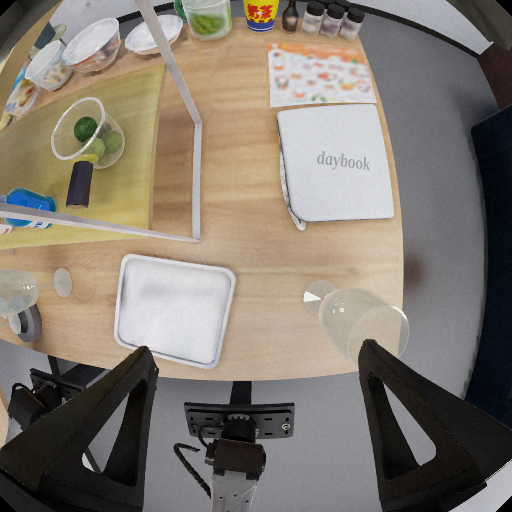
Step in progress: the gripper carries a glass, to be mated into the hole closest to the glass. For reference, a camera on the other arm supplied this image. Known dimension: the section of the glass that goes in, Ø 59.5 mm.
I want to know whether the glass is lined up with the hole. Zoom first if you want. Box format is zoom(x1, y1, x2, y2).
zoom(0, 270, 100, 370)
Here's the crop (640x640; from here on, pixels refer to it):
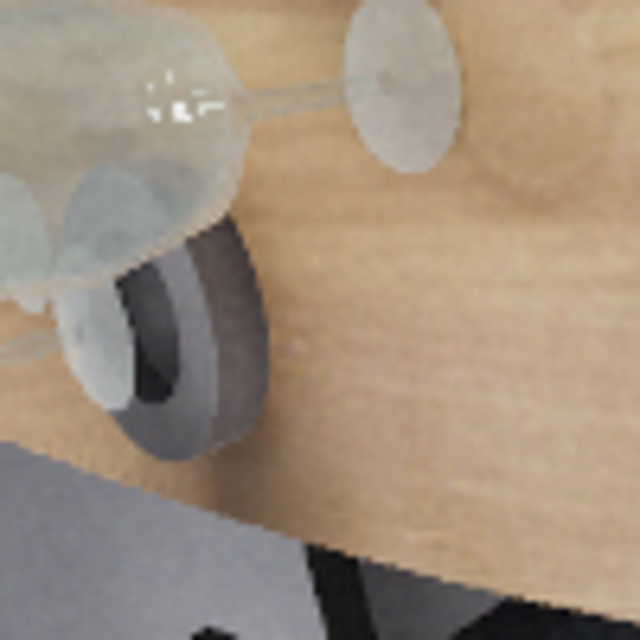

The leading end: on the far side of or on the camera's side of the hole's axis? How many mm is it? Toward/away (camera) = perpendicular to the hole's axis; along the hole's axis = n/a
Unclear from this view: probably between 21.0 mm to the camera's side and 0.0 mm. I'd look again from closer, or from another side.

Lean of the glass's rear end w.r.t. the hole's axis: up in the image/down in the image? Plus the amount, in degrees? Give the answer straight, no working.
0.2° up
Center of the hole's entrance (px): x=132, y=317
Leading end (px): x=92, y=328
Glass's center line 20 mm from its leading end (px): x=51, y=340
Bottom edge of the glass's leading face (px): x=117, y=411
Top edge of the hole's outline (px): x=108, y=229

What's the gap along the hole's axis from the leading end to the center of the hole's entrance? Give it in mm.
Unclear from this far: about 0 to 41 mm. A closer look would settle it.
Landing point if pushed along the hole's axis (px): x=139, y=314
